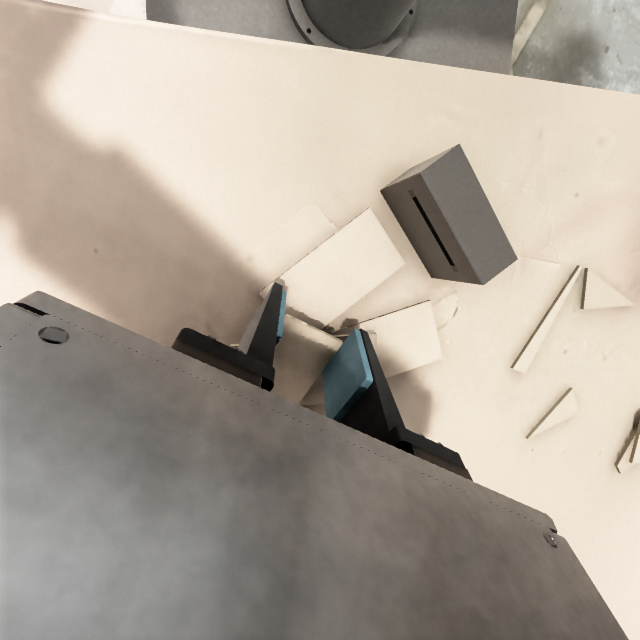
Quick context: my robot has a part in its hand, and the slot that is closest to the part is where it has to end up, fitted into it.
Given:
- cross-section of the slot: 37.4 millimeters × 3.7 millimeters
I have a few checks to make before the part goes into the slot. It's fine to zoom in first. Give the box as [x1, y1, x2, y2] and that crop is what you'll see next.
[250, 120, 540, 410]
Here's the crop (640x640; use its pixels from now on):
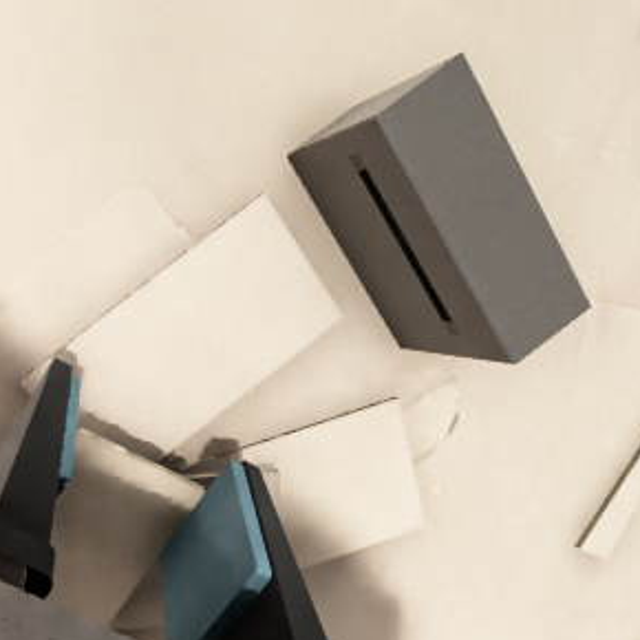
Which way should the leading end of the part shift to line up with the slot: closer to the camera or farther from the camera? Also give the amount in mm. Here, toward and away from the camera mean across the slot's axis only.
closer, 3.9 mm
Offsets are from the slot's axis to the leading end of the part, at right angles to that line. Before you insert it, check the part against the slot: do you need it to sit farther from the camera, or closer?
Closer
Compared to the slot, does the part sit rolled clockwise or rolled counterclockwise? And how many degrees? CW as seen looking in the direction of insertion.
clockwise, 11.9 degrees
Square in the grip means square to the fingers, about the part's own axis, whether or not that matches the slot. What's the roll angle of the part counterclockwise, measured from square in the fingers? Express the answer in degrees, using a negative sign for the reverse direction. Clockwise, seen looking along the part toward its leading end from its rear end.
-7.4
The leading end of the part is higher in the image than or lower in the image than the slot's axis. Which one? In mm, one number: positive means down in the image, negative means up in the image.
1.2
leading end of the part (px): (136, 456)
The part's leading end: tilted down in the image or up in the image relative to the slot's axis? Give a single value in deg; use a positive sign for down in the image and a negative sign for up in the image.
-17.6
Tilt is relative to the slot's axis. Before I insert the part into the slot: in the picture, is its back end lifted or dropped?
Dropped
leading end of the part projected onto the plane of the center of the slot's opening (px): (402, 257)
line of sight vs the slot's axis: 65.0 degrees
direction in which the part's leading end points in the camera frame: [0.54, -0.78, -0.31]
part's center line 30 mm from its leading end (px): (64, 561)
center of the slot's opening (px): (405, 247)
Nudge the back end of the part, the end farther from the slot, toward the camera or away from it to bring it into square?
Toward the camera
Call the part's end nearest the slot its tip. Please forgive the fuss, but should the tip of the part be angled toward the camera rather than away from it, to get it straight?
No
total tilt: 28.2 degrees
